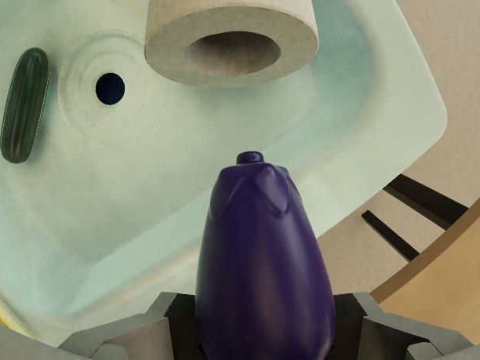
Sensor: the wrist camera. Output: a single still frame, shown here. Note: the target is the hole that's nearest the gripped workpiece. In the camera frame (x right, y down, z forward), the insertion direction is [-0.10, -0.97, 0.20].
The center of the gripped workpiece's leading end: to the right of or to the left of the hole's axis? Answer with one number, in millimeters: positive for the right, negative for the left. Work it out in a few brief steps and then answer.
Leading end at (249, 152), hole at (232, 56)
Gap along the axis ≈ 29.5 mm
Pushed straight in, it lands at (241, 51)
Its miss has a component of 9.5 px to the right
Scale that way ≈ 3.38 px/mm
Offset = 9.5 / 3.38 = 2.8 mm
Answer: 2.8
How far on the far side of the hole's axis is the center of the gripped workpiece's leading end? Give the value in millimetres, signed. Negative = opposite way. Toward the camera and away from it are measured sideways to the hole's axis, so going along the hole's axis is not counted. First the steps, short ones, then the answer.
Leading end at (249, 152), hole at (232, 56)
Gap along the axis ≈ 29.5 mm
Pushed straight in, it lands at (241, 51)
Its miss has a component of 4.6 px nearer to the camera
Scale that way ≈ 1.54 px/mm
Offset = 4.6 / 1.54 = 3.0 mm
Answer: -3.0
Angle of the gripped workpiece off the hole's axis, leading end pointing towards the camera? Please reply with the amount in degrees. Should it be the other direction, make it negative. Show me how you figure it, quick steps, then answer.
Leading end at (249, 152)
50 mm back along its center line: (268, 336)
If it were straight, that would be at (268, 332)
The difference has a component of 4.4 px nearer to the camera
At about 1.55 px/mm, that's 4.4 / 1.55 = 2.8 mm
Its back end leans asin(2.8 / 50) = 3° that way, so its leading end points further from the camera
Answer: -3
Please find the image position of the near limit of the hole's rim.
(229, 31)
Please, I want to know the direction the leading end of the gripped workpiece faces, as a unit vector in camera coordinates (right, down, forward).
[-0.10, -0.96, 0.26]
